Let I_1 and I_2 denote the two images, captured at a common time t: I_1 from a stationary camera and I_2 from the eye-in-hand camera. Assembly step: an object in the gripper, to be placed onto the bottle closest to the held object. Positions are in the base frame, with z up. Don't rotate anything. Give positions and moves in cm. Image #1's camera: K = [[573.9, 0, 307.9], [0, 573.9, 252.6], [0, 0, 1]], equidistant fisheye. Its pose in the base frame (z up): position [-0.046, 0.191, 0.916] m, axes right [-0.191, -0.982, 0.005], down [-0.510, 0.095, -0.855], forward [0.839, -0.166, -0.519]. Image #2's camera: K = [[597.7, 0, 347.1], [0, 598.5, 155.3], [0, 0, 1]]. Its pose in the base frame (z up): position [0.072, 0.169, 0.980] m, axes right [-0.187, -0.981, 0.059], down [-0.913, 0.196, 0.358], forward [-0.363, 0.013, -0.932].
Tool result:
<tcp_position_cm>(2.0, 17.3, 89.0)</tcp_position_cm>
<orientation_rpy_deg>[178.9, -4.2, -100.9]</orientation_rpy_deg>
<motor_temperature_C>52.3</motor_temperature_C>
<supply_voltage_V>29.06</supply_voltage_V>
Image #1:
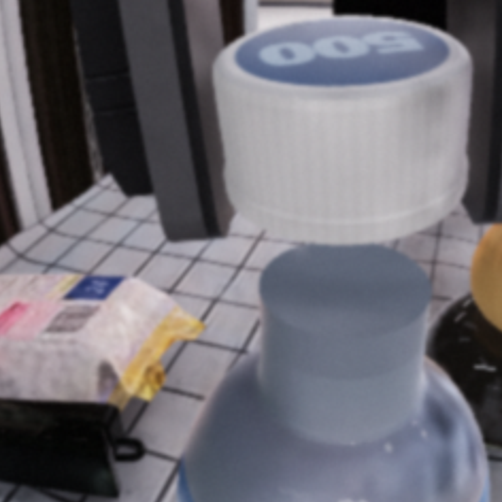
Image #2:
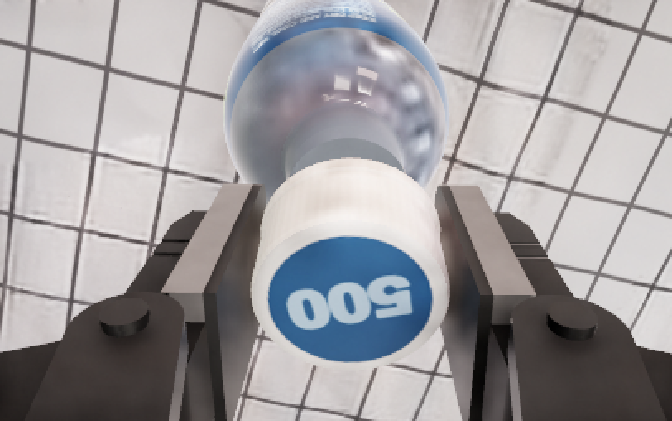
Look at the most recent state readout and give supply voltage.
29.06 V
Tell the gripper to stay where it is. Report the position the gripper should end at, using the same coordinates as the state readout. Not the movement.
(2.0, 17.3, 89.0)
